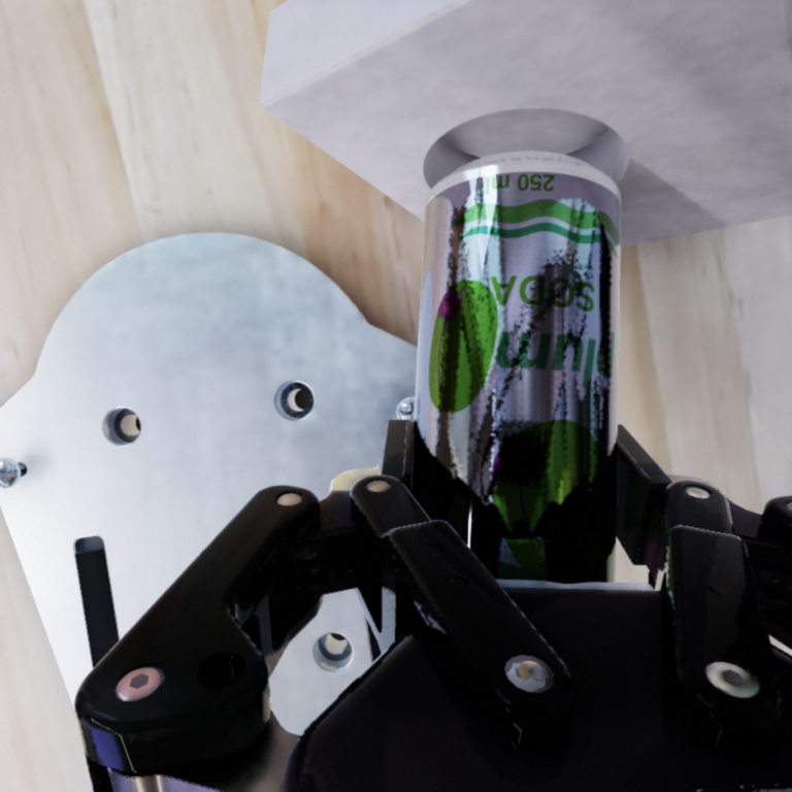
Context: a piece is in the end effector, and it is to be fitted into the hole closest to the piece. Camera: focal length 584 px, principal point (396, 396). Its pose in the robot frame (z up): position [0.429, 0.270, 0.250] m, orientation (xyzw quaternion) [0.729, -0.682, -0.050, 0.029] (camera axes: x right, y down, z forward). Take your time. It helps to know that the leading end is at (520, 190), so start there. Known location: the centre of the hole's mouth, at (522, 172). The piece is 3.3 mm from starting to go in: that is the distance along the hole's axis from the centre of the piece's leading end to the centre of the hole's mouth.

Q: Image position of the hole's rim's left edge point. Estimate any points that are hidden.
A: (423, 176)
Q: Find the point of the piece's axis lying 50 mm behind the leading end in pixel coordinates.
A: (514, 366)
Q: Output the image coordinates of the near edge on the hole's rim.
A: (524, 108)
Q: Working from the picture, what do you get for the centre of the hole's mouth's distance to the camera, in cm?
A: 17.5 cm
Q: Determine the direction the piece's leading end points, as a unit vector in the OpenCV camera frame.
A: [0.05, -0.99, 0.10]
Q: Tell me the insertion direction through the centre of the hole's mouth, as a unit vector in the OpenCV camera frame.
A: [0.07, -0.98, 0.16]
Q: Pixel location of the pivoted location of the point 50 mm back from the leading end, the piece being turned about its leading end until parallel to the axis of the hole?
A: (513, 364)
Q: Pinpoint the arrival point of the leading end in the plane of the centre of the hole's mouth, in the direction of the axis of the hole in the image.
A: (520, 179)
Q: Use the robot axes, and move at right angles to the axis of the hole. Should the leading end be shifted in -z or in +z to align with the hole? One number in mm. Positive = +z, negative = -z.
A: 3.6
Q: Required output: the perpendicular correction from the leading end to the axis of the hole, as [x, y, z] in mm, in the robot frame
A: [1.0, 0.3, 3.6]
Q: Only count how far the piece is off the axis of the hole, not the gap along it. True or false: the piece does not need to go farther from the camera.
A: True
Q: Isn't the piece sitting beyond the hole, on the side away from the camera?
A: Yes
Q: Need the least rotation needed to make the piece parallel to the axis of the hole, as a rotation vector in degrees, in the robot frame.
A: [0, 3, -1]
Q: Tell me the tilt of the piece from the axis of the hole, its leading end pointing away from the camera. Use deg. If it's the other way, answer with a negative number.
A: -4
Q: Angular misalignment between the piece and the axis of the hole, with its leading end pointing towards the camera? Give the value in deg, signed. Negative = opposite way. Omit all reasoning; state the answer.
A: 4
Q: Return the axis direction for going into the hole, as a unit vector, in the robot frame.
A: [0.96, 0.00, -0.27]
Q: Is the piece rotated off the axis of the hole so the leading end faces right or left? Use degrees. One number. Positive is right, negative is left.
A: 0
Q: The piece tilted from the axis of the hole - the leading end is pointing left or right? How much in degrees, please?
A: 0 degrees
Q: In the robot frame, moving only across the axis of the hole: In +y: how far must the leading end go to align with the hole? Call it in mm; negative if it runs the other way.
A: 0.3
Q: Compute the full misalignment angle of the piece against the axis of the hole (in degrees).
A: 4 degrees
